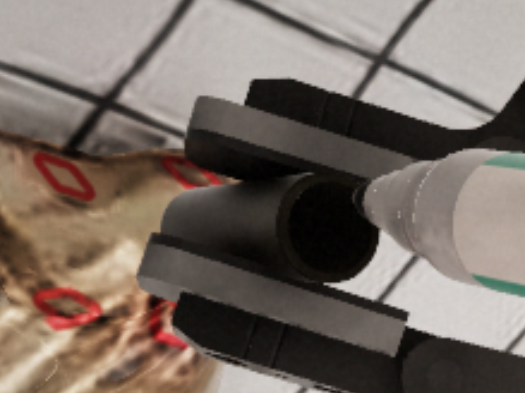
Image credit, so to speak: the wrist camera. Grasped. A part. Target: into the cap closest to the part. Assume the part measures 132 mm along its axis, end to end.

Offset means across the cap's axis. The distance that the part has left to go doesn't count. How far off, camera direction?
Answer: 8.1 mm too close to the camera.
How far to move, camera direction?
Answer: 8.1 mm away from the camera.
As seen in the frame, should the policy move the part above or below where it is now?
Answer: Below
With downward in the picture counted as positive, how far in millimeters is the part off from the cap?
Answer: -4.0 mm
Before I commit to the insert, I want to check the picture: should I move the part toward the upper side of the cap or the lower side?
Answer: Move it toward the lower side in the picture.
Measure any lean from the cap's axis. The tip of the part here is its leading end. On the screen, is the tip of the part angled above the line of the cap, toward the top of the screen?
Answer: Yes
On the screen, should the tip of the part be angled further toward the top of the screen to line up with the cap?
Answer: No
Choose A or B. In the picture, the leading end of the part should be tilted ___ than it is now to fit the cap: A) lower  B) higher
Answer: A
